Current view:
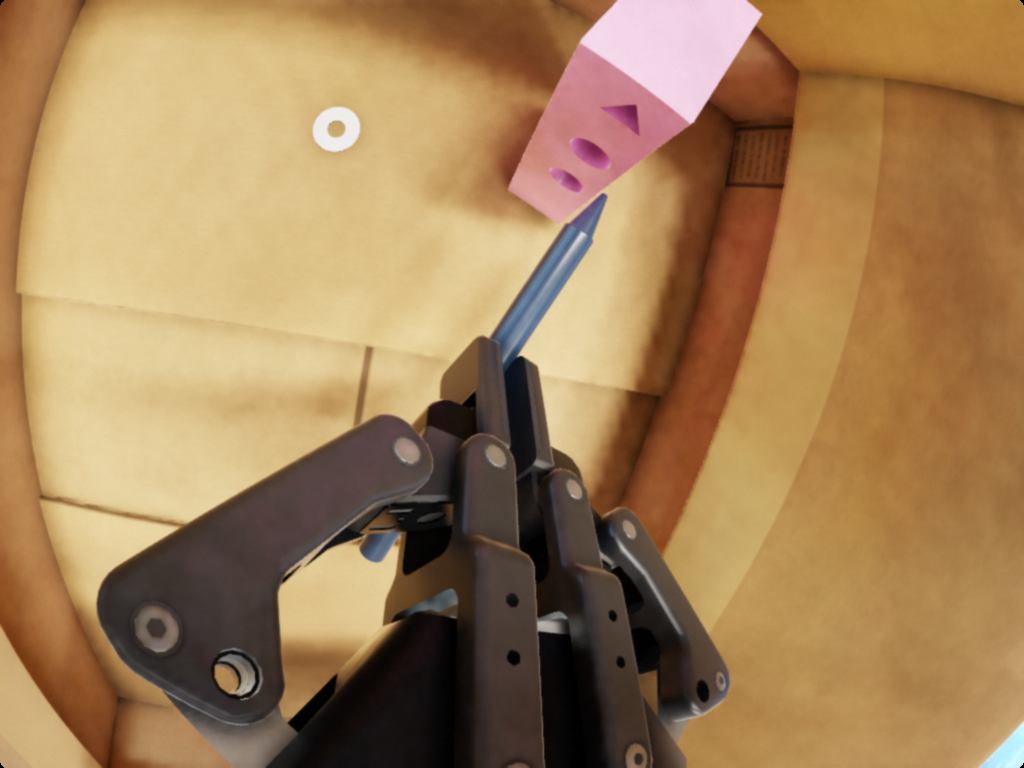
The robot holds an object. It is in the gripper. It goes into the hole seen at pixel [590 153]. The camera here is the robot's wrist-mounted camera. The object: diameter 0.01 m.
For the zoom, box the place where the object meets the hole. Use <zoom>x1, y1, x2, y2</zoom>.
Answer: <zoom>460, 120, 680, 340</zoom>
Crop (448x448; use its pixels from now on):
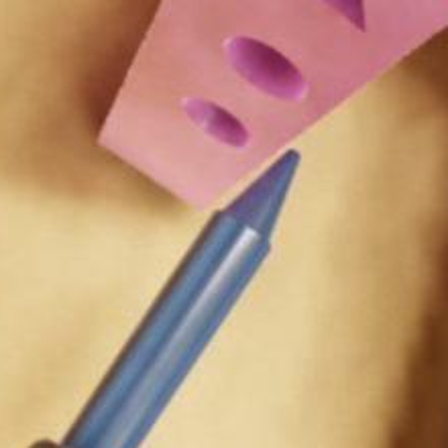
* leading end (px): (295, 151)
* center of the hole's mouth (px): (264, 68)
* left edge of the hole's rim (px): (224, 43)
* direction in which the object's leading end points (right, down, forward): [0.55, -0.82, -0.17]
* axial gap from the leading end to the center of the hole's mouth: 2.4 mm
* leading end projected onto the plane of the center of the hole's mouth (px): (304, 139)
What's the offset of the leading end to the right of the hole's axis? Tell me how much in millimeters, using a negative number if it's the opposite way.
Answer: 10.0
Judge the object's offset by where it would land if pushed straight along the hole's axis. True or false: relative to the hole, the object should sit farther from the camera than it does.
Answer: False
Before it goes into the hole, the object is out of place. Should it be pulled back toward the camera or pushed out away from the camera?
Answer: Pulled back
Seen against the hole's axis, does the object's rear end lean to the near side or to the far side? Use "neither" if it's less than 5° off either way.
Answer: far side
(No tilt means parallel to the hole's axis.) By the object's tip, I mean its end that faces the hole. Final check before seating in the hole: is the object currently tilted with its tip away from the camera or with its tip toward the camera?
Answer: It is tilted with its tip 6° toward the camera.
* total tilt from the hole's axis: 6°
